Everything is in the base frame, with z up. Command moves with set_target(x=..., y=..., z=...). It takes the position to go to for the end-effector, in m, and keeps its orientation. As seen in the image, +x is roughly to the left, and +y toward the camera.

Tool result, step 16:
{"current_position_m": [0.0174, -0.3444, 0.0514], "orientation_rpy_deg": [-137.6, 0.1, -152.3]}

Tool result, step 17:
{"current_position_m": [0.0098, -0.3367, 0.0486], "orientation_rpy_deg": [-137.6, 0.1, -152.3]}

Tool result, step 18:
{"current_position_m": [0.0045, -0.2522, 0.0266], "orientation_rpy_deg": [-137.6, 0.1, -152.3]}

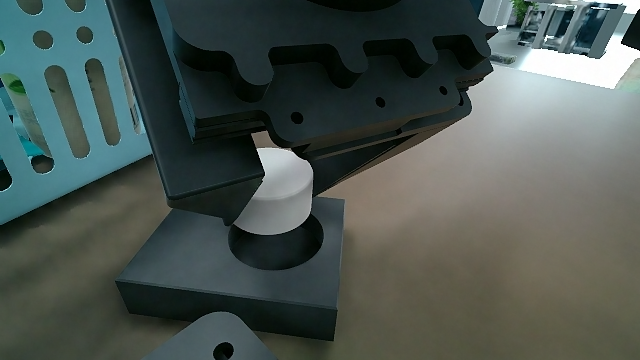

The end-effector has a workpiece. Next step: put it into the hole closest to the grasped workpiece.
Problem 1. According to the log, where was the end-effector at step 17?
[0.0098, -0.3367, 0.0486]
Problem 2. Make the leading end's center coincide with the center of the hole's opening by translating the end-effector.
set_target(x=0.0008, y=-0.2382, z=0.0213)
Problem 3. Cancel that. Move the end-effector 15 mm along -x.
set_target(x=-0.0105, y=-0.2522, z=0.0266)
